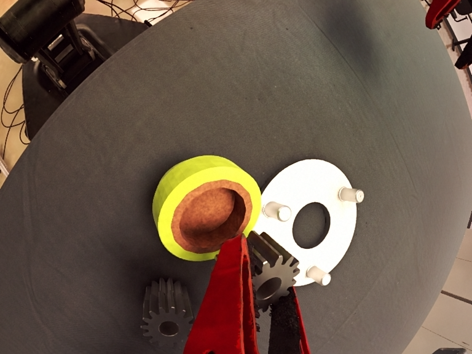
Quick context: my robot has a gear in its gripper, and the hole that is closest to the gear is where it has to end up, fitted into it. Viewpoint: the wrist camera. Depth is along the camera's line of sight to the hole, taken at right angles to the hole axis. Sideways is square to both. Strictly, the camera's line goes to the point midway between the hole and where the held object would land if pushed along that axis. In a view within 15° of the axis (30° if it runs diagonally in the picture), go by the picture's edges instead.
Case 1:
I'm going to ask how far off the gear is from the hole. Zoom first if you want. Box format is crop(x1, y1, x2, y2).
crop(160, 160, 320, 320)
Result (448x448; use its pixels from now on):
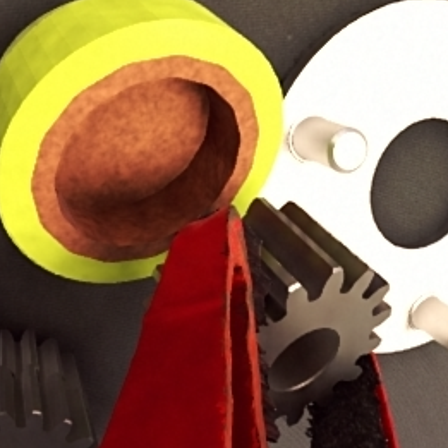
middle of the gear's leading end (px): x=235, y=282
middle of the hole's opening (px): x=152, y=168
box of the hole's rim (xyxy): [54, 78, 239, 245]
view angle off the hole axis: 43 deg
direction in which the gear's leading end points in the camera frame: [-0.47, -0.32, 0.83]

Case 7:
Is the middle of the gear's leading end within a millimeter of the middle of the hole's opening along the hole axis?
no
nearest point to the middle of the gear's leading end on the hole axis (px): x=203, y=238
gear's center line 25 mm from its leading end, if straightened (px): x=302, y=367
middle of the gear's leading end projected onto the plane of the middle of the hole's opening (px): x=185, y=214

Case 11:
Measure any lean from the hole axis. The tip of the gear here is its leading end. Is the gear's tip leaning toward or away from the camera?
It's leaning away from the camera.

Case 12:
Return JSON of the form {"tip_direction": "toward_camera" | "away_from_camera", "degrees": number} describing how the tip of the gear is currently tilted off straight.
{"tip_direction": "away_from_camera", "degrees": 5}

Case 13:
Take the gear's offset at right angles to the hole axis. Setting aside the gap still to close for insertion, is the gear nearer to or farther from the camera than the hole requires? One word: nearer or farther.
farther

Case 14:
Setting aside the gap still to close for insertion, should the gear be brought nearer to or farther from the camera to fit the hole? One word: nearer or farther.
nearer
